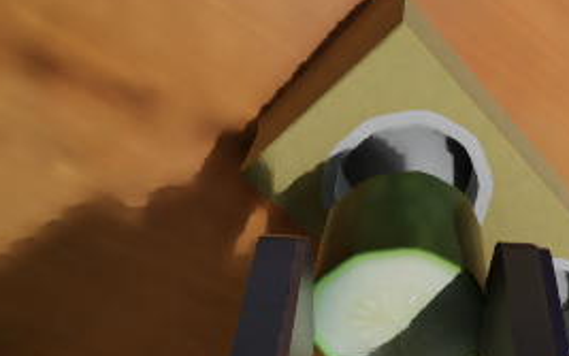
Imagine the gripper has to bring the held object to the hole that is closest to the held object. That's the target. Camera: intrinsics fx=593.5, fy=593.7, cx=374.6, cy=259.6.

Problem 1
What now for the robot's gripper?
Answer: Move the held object 2.7 mm away from the viewer. Then push it straight in.
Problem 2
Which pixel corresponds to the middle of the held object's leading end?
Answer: [403, 241]
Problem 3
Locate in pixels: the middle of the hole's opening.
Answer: [406, 191]
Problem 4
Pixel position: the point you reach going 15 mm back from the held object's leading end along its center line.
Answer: [399, 292]
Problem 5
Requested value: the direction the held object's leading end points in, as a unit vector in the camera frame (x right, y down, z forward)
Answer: [0.08, -0.61, 0.79]
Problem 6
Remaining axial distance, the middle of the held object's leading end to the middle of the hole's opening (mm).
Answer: 22.7 mm
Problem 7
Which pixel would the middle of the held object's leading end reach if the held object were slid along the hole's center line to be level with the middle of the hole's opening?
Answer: [405, 180]
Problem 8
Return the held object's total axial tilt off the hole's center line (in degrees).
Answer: 1
